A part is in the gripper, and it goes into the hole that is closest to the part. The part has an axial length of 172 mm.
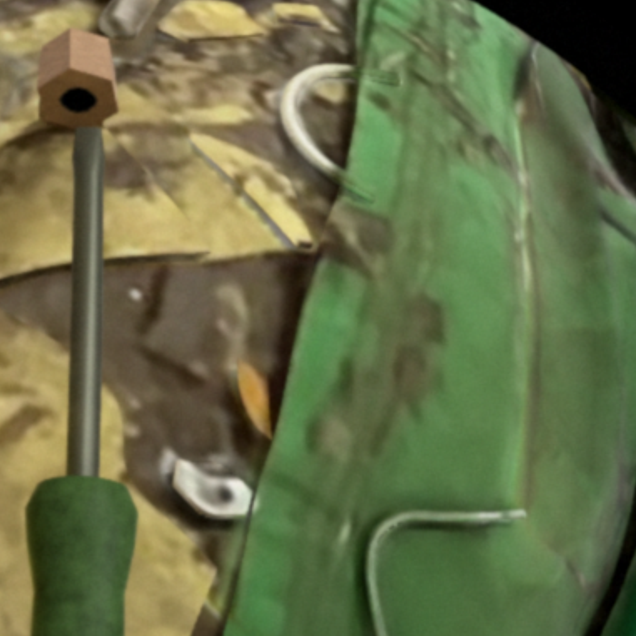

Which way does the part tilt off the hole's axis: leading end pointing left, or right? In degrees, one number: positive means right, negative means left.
1
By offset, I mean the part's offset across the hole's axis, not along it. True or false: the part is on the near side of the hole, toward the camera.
True
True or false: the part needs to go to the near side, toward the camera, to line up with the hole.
False
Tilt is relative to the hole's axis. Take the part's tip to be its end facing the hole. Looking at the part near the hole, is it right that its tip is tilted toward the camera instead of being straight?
Yes
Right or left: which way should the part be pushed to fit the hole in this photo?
It should be pushed to the left.
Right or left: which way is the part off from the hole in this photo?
It's off to the right.
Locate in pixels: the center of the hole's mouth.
(78, 100)
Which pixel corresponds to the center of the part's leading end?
(88, 128)
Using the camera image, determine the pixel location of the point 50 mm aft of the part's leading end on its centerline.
(85, 352)
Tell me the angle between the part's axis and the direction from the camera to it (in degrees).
44 deg
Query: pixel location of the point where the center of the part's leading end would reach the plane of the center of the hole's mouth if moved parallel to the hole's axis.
(87, 85)
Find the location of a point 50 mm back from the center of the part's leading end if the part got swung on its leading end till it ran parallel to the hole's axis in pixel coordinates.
(91, 285)
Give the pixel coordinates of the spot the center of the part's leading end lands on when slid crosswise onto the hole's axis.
(78, 144)
